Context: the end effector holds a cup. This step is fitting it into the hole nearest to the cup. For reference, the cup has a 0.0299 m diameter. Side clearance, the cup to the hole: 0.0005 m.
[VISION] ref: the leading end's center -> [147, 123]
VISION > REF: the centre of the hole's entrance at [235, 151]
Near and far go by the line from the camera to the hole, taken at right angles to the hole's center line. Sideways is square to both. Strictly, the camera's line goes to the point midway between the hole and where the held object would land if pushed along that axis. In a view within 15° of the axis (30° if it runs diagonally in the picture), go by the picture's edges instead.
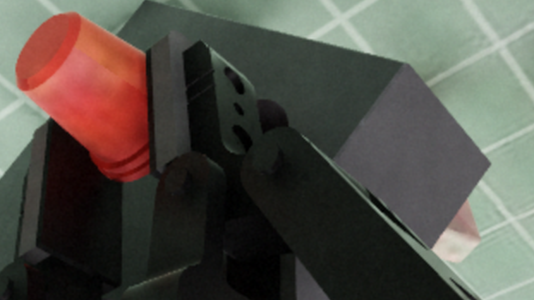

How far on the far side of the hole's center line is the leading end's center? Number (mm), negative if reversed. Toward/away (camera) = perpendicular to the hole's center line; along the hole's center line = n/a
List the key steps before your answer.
Leading end at [147, 123], hole at [235, 151]
Gap along the axis ≈ 21.8 mm
Pushed straight in, it lands at [208, 175]
Its miss has a component of 4.7 px to the far side
Scale that way ≈ 2.34 px/mm
Offset = 4.7 / 2.34 = 2.0 mm
Final answer: 2.0

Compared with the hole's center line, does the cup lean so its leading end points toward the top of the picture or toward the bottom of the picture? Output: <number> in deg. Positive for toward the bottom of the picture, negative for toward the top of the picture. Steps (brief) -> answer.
Leading end at [147, 123]
30 mm back along its center line: [47, 50]
If it were straight, that would be at [50, 40]
The difference has a component of 8.9 px toward the bottom of the picture
At about 4.86 px/mm, that's 8.9 / 4.86 = 1.8 mm
Its rear end leans asin(1.8 / 30) = 3° that way, so its leading end points toward the top of the picture
Final answer: -3

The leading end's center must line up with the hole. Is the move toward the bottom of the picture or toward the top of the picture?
up

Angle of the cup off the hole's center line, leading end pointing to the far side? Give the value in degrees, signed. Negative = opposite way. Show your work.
If it were straight, the cup would be seen about 62° from end-on
It's seen about 58° from end-on
Its rear end leans 62 - 58 = 4° to the near side, so its leading end points to the far side
Final answer: 4
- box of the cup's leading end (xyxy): [100, 67, 197, 182]
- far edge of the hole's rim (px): [208, 130]
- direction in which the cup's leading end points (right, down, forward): [0.64, 0.51, 0.57]
